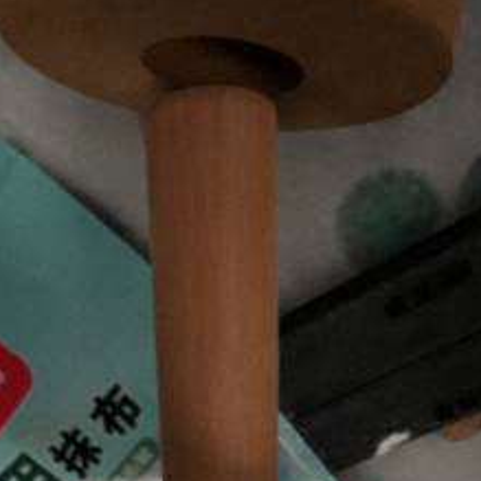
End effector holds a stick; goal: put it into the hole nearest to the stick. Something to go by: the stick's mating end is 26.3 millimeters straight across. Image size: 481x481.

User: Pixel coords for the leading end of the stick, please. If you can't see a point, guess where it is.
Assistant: [209, 104]
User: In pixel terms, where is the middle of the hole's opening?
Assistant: [222, 70]
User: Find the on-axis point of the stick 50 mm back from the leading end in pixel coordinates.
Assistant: [217, 366]
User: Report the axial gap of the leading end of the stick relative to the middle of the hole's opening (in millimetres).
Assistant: 3 mm
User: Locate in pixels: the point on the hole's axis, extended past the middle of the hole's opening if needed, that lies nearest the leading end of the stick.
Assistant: [221, 88]
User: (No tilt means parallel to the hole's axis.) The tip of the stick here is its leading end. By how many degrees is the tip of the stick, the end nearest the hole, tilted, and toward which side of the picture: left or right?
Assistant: 8° to the left
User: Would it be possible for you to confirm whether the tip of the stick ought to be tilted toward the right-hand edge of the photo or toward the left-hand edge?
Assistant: It ought to be tilted toward the right-hand edge.
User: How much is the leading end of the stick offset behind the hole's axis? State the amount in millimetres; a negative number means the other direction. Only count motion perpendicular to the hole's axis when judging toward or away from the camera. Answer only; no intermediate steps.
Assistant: 10
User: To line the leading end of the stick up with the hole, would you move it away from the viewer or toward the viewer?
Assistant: toward
